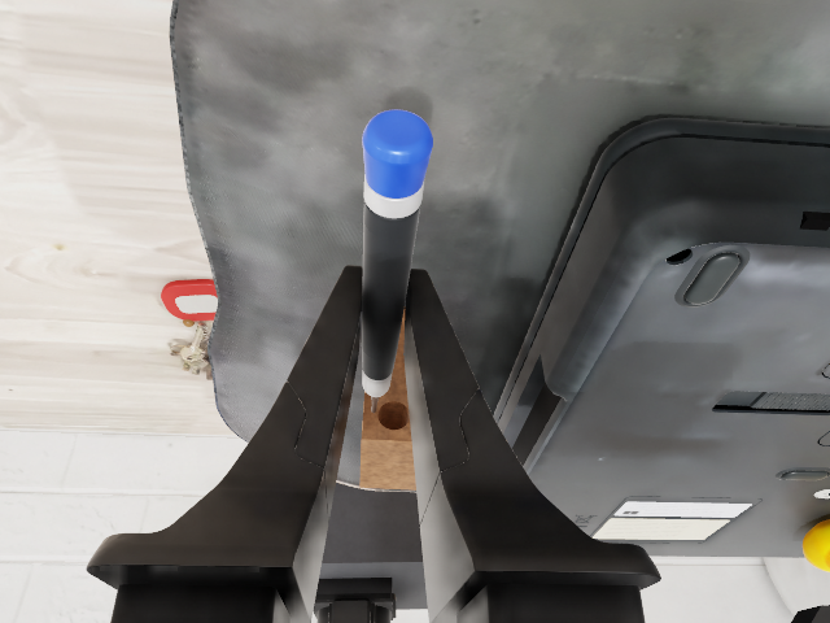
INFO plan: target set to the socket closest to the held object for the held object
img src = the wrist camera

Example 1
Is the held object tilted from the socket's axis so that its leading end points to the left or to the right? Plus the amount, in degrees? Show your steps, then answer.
Leading end at (373, 413)
50 mm back along its center line: (381, 327)
If it were straight, that would be at (379, 315)
The difference has a component of 2.9 px to the right
At about 4.1 px/mm, that's 2.9 / 4.1 = 0.7 mm
Its rear end leans asin(0.7 / 50) = 1° that way, so its leading end points to the left
=> left, 1 degree
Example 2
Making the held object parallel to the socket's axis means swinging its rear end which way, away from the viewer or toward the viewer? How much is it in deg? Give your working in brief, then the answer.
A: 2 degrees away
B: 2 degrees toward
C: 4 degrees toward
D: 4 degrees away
If it were straight, the held object would be seen about 28° from end-on
It's seen about 24° from end-on
Its rear end leans 28 - 24 = 4° toward the viewer, so its leading end points away from the viewer
=> D
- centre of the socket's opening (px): (393, 415)
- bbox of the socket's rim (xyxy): [378, 401, 409, 429]
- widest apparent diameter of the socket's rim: 32 px
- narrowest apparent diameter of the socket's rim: 28 px
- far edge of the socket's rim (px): (394, 401)
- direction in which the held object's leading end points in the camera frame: [-0.09, 0.54, 0.83]
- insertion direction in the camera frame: [-0.08, 0.60, 0.80]
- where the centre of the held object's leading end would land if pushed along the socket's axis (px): (373, 415)
